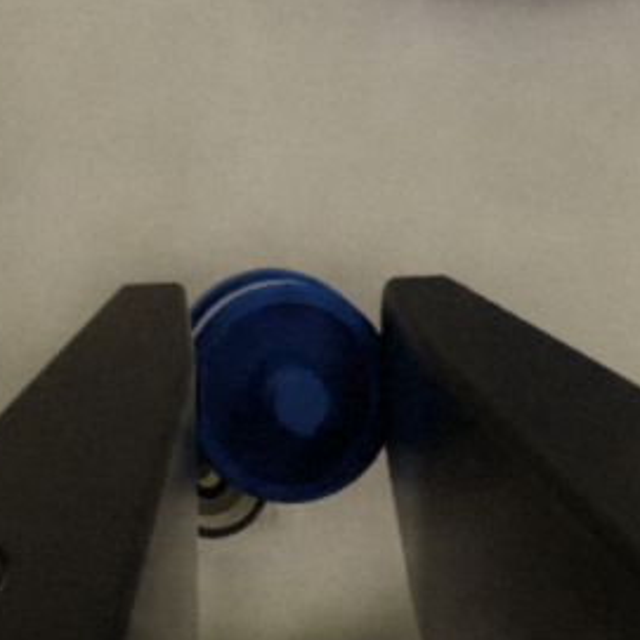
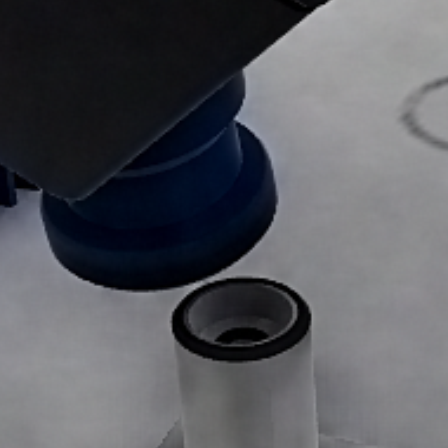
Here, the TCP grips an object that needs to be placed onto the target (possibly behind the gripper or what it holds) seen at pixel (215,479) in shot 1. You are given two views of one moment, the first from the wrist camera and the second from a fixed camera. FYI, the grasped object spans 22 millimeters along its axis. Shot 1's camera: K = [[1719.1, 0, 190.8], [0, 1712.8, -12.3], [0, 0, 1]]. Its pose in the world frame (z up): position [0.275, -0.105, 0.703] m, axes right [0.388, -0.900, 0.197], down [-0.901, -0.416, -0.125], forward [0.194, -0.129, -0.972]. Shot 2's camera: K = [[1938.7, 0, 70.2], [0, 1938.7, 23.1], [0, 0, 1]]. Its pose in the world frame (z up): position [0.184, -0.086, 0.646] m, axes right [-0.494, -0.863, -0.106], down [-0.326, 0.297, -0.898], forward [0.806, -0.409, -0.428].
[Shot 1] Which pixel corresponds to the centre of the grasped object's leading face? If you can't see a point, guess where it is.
(270, 372)

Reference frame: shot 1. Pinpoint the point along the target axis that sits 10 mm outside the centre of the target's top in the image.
(247, 502)

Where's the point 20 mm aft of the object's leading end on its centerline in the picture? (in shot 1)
(297, 401)

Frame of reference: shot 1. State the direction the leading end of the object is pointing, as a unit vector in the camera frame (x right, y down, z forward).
[-0.04, 0.14, 0.99]

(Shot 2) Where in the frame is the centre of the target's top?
(240, 312)

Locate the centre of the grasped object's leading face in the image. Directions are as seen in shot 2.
(162, 217)

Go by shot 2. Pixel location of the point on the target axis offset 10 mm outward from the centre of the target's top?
(228, 168)

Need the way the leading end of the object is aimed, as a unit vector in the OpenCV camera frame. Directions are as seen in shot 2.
[0.21, 0.82, 0.53]

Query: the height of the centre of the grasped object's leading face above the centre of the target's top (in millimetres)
3 mm

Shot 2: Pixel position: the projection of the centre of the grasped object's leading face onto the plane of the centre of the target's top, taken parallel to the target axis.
(166, 253)

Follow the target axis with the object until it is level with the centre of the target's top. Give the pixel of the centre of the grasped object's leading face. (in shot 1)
(261, 368)

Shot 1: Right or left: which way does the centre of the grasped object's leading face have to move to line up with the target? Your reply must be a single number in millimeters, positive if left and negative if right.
3

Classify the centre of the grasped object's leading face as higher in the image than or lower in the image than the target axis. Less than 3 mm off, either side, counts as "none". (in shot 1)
Higher

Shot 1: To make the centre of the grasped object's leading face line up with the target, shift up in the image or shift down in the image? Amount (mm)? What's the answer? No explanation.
Down, 8 mm

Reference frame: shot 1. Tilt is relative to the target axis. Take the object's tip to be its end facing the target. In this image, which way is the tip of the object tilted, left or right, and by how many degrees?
Right, 9 degrees

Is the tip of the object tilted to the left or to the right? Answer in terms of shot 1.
The tip is tilted to the right.

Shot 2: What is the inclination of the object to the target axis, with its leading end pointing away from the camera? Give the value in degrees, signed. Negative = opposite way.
7

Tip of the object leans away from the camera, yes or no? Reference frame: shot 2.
Yes
